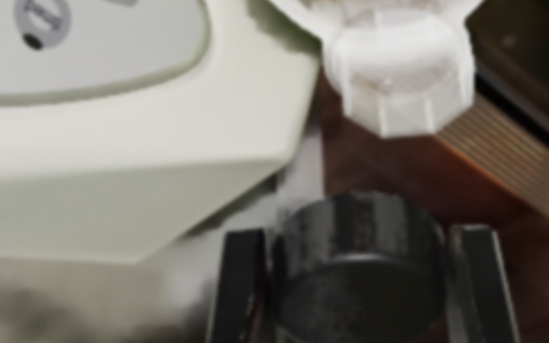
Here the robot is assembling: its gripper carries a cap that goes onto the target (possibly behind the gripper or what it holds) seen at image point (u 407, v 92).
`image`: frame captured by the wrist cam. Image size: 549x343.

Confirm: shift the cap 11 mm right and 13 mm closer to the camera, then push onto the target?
Yes. It's already straight, so go ahead.

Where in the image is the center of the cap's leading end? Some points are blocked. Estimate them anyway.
(356, 246)

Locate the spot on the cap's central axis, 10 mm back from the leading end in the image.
(358, 295)

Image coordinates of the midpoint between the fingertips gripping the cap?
(358, 256)

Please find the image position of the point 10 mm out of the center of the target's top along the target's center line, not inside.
(412, 133)

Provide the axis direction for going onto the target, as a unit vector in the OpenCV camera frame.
[0.00, -0.76, 0.65]

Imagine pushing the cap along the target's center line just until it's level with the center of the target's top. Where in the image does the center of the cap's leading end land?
(349, 147)

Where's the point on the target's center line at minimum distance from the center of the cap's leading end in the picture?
(420, 193)

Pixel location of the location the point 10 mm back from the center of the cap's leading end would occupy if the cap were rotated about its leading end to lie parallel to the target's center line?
(359, 295)
